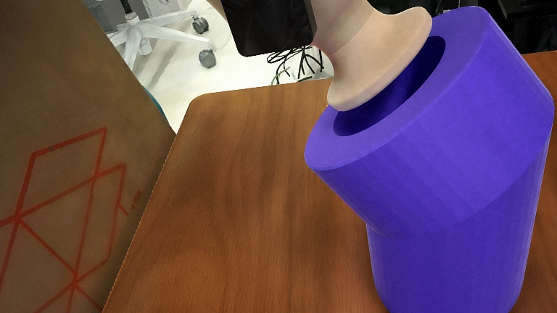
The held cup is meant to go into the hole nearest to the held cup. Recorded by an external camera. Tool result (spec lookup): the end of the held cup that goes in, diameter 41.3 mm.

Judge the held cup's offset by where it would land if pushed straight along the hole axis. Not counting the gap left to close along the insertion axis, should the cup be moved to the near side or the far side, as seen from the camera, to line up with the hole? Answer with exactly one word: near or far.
near
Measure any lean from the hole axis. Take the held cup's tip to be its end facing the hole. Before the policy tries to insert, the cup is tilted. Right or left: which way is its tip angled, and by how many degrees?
Right, 3 degrees
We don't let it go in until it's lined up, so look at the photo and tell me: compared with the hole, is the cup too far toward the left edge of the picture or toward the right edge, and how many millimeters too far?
Toward the right edge, 3 mm
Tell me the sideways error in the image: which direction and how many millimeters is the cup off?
Right, 3 mm
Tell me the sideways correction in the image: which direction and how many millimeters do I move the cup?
Left, 3 mm
